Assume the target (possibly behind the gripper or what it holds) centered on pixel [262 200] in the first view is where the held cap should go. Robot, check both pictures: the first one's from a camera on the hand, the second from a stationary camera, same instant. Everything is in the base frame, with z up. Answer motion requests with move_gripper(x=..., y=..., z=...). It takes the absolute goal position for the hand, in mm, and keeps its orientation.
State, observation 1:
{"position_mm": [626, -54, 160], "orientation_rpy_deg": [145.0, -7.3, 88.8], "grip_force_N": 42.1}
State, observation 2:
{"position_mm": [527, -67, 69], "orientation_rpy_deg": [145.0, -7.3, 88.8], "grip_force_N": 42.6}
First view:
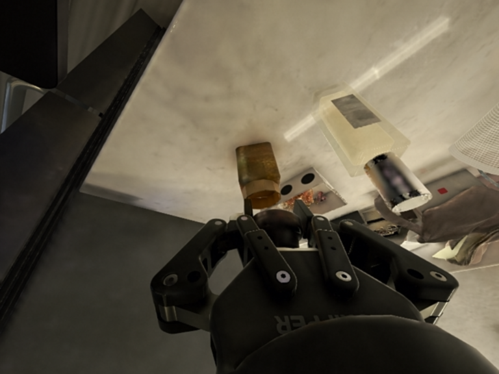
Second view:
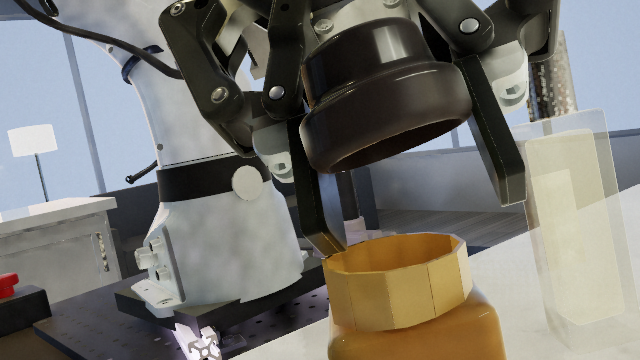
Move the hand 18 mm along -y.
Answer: move_gripper(x=527, y=-85, z=69)
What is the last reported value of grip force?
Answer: 42.6 N
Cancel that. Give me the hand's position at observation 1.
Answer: [626, -54, 160]
